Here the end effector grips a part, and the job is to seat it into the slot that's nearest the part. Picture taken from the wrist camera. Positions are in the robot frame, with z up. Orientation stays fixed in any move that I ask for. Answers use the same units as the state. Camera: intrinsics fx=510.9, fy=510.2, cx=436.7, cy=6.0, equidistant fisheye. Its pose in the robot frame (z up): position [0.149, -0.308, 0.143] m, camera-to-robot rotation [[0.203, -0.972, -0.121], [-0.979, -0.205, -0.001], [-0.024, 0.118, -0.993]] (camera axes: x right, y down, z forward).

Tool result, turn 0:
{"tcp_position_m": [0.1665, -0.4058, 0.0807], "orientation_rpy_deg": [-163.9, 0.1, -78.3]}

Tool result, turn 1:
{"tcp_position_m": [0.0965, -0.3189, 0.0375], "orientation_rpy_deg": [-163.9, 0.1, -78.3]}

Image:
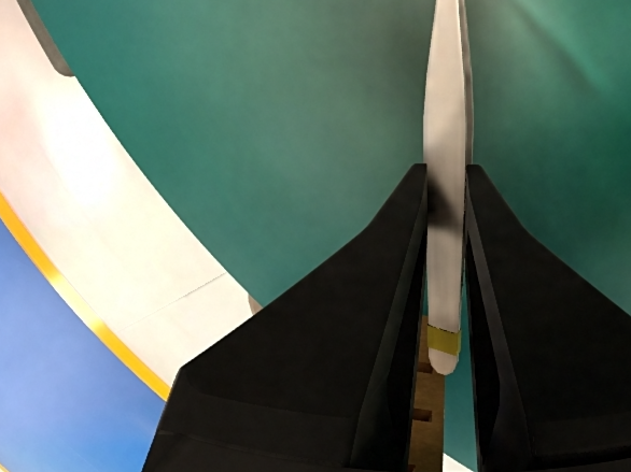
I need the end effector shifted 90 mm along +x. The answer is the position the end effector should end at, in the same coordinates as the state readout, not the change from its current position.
[0.1865, -0.3189, 0.0375]
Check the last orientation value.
[-163.9, 0.1, -78.3]
